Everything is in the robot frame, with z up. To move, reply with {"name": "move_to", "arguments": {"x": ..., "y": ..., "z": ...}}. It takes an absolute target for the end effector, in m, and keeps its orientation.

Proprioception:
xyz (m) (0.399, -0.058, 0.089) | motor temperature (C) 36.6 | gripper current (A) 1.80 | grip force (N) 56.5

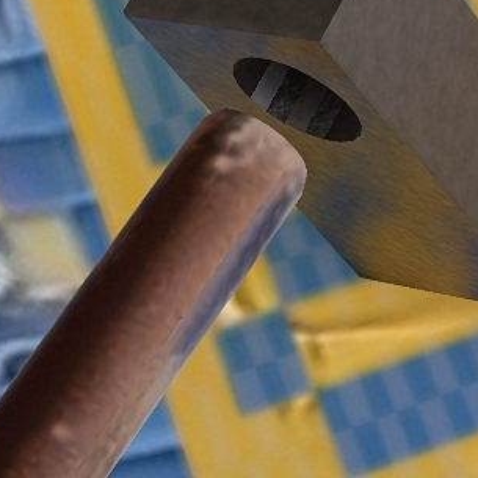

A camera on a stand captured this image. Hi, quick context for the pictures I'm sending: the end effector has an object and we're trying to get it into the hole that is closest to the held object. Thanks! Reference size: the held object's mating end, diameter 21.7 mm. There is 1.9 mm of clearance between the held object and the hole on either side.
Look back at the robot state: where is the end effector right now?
(0.399, -0.058, 0.089)
